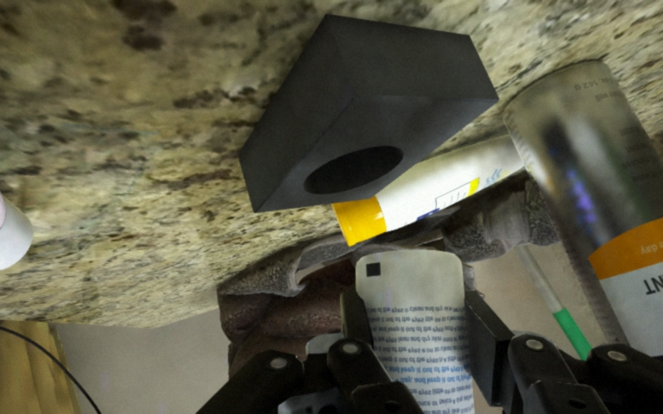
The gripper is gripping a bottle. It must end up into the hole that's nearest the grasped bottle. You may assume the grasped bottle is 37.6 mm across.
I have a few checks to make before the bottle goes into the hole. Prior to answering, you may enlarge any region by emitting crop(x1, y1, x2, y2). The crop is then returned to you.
crop(270, 64, 620, 414)
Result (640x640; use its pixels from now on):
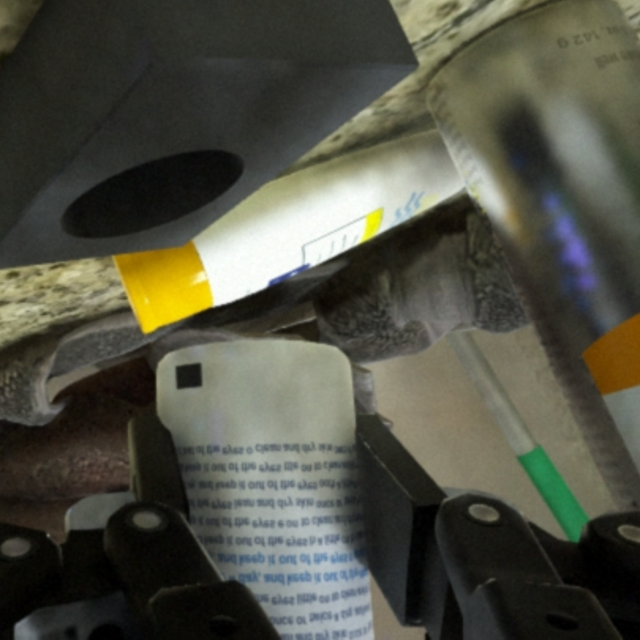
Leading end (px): (250, 351)
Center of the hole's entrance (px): (152, 197)
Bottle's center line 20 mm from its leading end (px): (256, 455)
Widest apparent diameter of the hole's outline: 194 px
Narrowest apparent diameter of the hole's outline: 64 px
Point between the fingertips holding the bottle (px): (249, 455)
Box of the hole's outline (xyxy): [61, 150, 244, 238]
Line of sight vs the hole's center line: 71°

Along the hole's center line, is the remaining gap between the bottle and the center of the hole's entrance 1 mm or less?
No
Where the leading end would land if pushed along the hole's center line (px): (191, 189)
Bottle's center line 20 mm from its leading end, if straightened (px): (286, 449)
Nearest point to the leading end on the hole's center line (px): (210, 362)

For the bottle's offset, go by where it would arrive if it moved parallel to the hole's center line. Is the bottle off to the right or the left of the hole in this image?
The right

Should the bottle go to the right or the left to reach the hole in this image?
The left

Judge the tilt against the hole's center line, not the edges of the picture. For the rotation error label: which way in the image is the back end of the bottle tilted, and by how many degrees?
Left, 17°

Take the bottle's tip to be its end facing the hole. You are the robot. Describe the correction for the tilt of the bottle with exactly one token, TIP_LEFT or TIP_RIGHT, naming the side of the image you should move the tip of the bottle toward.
TIP_LEFT

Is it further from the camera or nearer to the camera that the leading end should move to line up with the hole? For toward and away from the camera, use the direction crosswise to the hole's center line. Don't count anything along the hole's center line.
Nearer

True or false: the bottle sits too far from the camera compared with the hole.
True
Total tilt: 17°
